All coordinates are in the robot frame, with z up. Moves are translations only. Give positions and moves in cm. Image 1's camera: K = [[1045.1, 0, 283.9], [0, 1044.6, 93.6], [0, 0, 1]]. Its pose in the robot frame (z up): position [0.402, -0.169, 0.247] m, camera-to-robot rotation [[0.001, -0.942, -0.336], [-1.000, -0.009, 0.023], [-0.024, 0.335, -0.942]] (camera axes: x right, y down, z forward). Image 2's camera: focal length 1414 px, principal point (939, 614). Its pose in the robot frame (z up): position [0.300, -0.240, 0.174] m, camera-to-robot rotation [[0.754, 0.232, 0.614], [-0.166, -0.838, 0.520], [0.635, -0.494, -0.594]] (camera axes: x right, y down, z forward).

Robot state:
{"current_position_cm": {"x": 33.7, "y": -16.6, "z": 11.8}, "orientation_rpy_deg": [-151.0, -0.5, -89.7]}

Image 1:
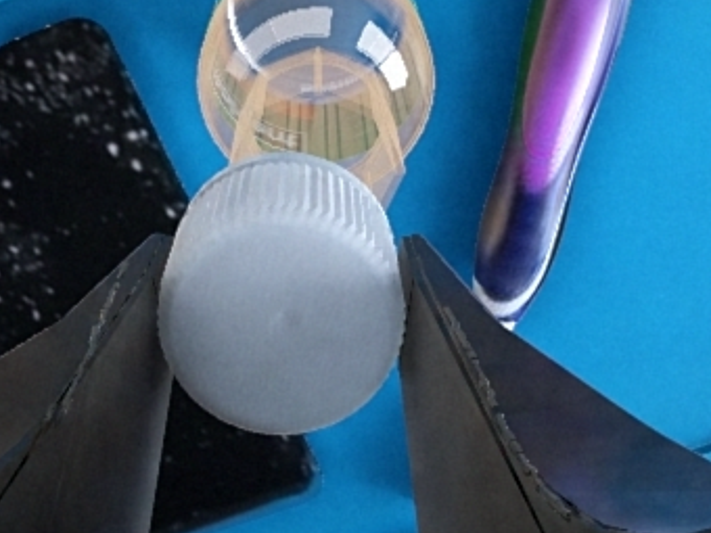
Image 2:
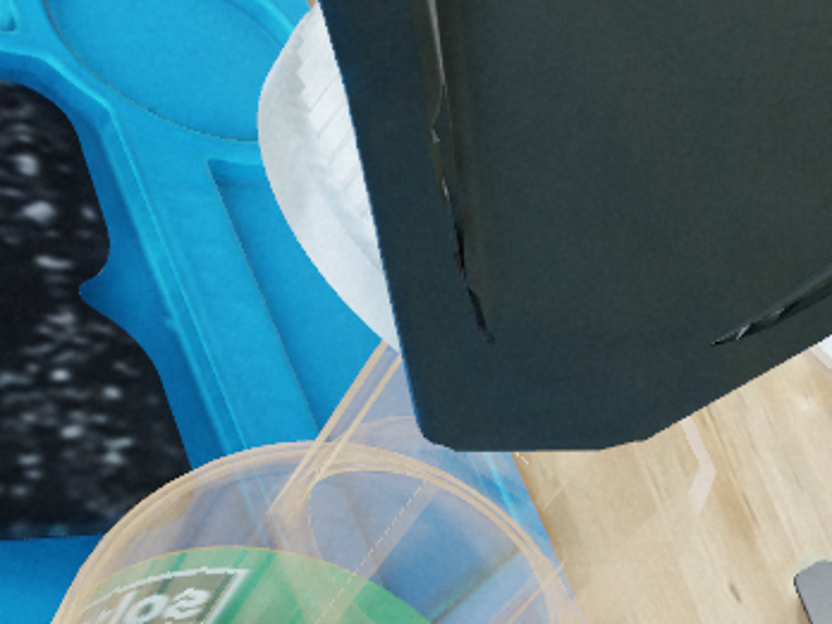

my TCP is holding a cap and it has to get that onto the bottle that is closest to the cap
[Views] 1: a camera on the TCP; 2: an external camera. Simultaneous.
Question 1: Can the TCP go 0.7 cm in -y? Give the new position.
{"x": 33.7, "y": -17.3, "z": 11.8}
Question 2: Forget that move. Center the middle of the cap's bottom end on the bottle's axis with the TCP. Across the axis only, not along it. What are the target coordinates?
{"x": 34.6, "y": -17.1, "z": 11.8}
